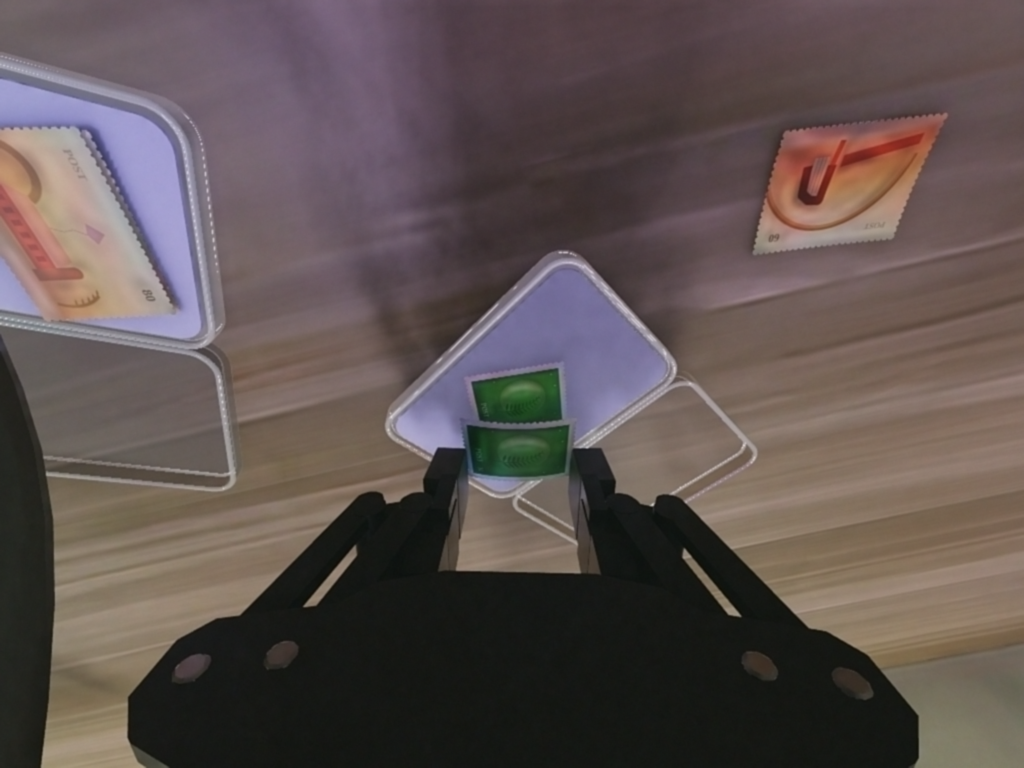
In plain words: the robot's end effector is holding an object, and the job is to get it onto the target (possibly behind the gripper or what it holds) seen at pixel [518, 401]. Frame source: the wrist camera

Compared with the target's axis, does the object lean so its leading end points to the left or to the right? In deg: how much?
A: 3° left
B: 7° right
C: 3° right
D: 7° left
B

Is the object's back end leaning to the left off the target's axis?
yes

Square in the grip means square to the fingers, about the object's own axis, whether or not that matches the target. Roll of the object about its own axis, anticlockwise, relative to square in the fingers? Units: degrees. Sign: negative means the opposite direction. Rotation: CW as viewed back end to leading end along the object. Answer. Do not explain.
1

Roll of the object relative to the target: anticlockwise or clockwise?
clockwise

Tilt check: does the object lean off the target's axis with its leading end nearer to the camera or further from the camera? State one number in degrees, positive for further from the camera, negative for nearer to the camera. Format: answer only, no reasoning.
-5

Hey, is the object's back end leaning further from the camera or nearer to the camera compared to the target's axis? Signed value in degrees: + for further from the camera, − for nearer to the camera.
5
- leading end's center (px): (518, 447)
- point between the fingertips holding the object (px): (518, 470)
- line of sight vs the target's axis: 39°
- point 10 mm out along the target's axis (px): (522, 422)
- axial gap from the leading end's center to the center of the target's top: 20.3 mm
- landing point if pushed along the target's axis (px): (511, 401)
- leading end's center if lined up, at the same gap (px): (526, 447)
